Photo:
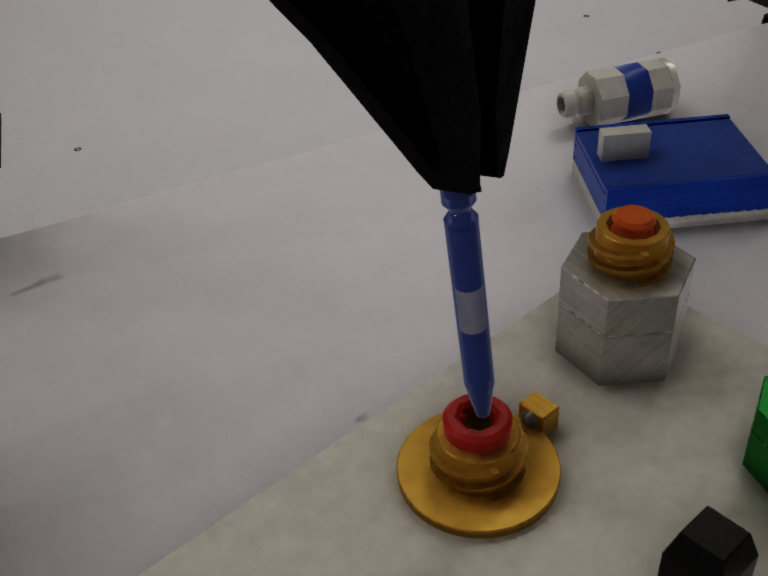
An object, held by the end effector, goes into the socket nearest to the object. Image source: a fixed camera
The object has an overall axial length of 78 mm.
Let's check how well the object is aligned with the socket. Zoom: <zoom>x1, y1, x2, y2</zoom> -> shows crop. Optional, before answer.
<zoom>400, 300, 550, 450</zoom>
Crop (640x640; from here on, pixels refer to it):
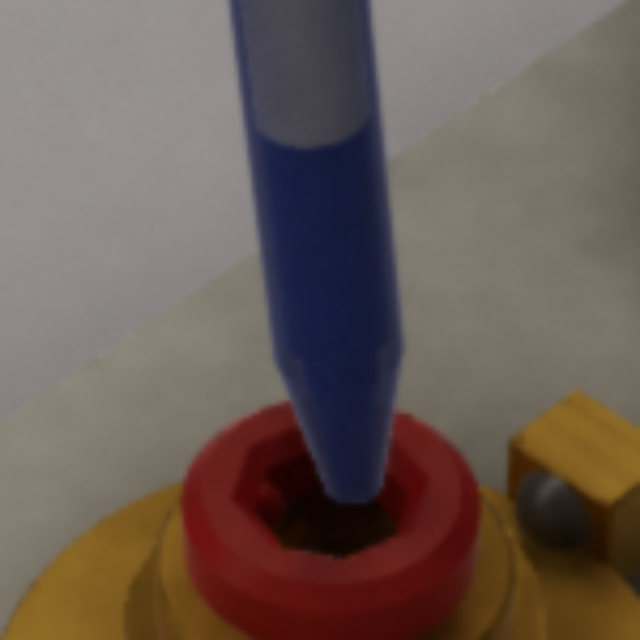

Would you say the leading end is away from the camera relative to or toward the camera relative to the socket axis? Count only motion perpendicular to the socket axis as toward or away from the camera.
Toward

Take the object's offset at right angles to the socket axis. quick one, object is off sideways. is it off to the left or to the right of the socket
to the right

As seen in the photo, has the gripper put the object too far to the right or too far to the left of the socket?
It has put it too far to the right.

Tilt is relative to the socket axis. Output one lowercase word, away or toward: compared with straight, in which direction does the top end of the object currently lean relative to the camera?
away

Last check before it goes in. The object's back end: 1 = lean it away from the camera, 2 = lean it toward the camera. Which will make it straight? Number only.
2

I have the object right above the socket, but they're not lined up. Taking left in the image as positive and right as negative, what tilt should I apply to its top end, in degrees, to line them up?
-5°

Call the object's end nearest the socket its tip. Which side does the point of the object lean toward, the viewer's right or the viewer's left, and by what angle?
The viewer's right, 5°

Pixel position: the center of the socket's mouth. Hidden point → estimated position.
(330, 488)

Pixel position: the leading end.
(354, 486)

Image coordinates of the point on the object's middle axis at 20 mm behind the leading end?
(324, 223)

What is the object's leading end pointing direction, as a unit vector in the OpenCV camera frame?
[0.14, 0.82, 0.55]

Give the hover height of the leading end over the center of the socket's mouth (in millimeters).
1.7

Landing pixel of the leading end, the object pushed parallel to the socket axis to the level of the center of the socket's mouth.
(354, 506)

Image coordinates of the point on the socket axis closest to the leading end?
(330, 468)

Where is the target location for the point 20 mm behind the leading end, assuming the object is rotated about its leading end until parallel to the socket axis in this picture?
(356, 235)
